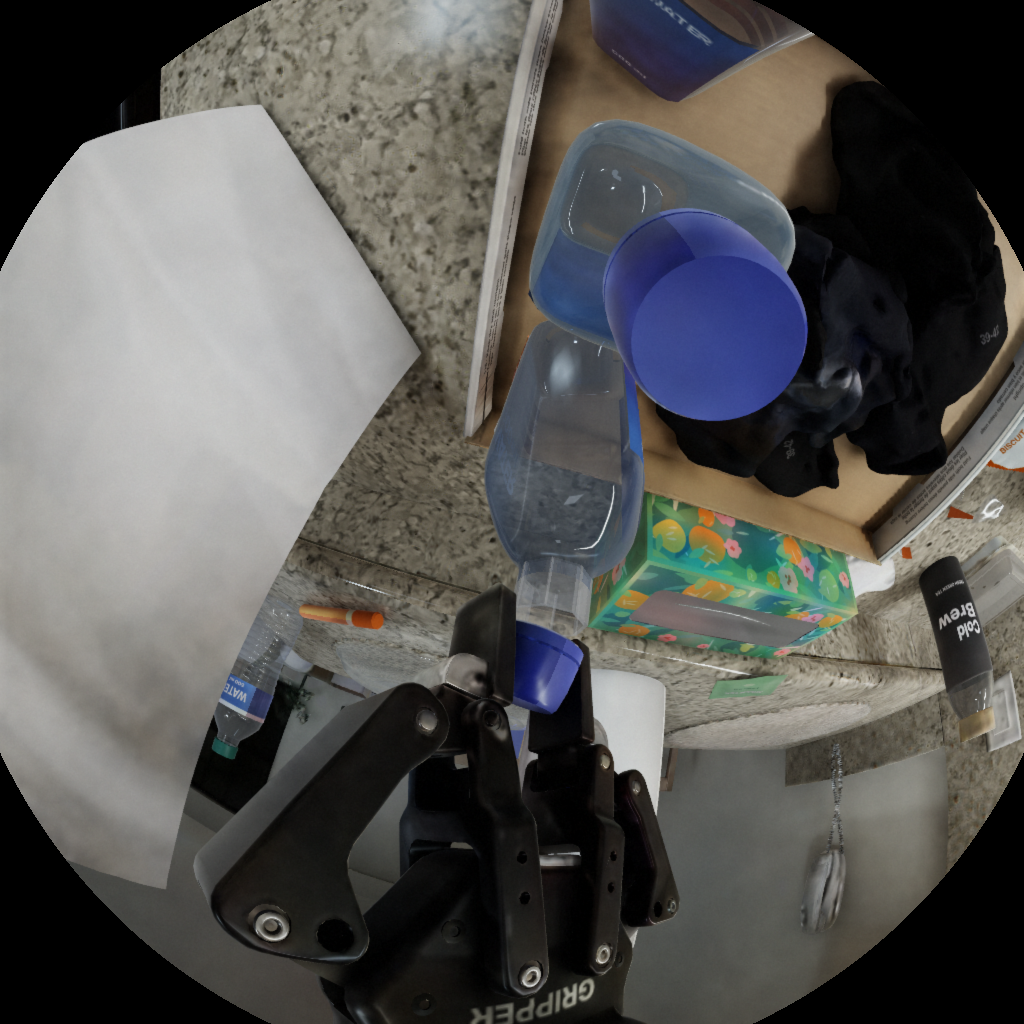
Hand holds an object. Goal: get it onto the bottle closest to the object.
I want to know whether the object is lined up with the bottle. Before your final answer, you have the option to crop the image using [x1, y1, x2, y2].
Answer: [440, 570, 620, 750]
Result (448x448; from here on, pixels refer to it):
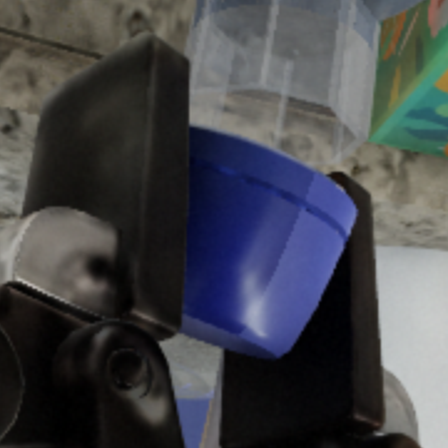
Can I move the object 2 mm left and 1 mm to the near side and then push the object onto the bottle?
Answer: No. That move goes the wrong way. Swing the object's tail end 10° right and 6° to the near side, pivoting on its leading end. Move the object 2 mm right and 1 mm to the near side. Then guide it straight on.
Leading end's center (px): (241, 170)
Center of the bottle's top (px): (268, 129)
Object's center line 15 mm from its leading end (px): (200, 276)
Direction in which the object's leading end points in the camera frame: [0.37, -0.78, 0.52]
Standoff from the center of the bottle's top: 6 mm
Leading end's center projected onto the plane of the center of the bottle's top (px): (249, 130)
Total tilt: 12°
